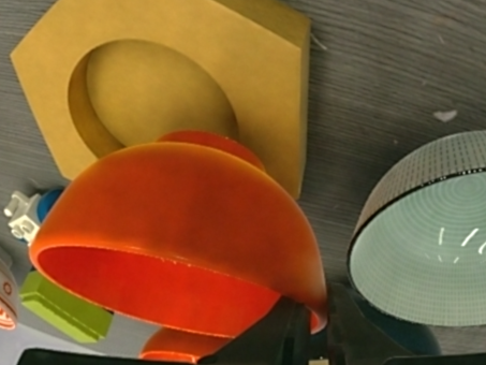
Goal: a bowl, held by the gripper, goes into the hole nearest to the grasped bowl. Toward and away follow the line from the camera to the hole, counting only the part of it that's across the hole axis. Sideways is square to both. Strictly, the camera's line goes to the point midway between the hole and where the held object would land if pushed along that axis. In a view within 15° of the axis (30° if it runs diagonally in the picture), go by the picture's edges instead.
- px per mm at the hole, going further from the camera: 1.7
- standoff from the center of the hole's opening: 5 mm
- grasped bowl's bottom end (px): (206, 167)
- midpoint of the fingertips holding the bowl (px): (316, 275)
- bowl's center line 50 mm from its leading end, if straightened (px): (168, 267)
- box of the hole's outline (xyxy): [67, 39, 238, 191]
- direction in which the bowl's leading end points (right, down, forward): [0.07, -0.88, 0.47]
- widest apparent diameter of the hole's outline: 185 px
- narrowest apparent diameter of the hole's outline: 136 px
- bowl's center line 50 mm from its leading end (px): (179, 280)
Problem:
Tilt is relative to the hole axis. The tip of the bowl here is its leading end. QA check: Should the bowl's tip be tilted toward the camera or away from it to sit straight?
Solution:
The tip should be tilted 10° away from the camera.
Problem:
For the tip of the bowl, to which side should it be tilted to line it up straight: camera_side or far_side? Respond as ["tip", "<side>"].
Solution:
["tip", "far_side"]
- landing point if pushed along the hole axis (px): (210, 158)
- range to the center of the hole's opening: 17.9 cm
